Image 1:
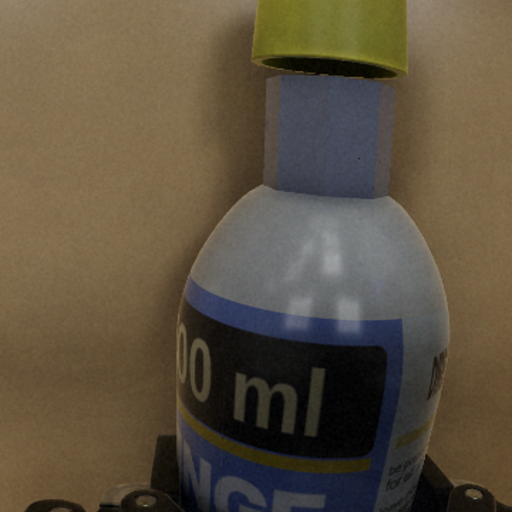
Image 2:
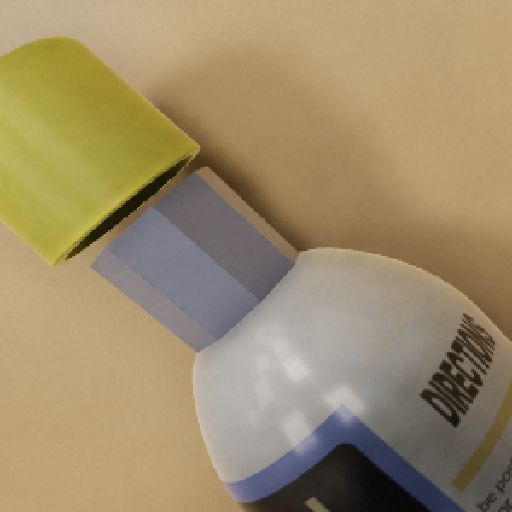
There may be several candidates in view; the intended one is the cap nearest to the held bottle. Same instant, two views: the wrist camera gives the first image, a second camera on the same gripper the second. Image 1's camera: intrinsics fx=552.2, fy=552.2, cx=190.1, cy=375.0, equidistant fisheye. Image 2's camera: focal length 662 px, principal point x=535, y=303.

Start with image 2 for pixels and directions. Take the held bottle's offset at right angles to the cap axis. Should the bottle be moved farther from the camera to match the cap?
No
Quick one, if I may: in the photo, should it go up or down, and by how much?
Down, 1.4 mm
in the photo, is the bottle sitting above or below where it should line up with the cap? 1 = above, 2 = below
1
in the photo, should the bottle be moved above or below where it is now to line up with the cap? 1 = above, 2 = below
2
